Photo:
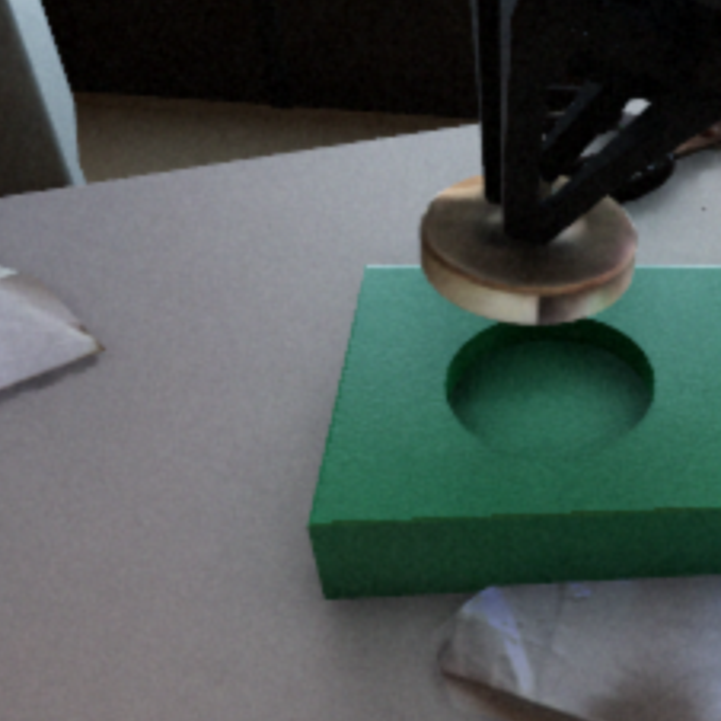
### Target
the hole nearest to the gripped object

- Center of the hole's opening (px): [551, 379]
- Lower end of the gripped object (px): [528, 260]
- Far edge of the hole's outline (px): [550, 313]
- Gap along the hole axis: 37 mm
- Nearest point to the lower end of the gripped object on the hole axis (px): [552, 293]
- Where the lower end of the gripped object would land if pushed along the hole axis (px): [529, 344]
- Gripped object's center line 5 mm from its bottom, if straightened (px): [528, 247]
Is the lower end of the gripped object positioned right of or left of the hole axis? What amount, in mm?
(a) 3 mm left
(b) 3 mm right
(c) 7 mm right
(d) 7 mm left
d
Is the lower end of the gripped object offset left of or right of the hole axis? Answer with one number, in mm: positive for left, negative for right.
7
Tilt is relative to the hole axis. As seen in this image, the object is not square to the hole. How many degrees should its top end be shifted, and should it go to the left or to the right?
4 degrees, to the left
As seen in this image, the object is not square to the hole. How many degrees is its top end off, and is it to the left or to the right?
4 degrees, to the right
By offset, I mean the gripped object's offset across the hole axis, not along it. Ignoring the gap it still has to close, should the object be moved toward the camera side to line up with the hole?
Yes
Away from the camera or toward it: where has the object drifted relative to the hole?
Away from it
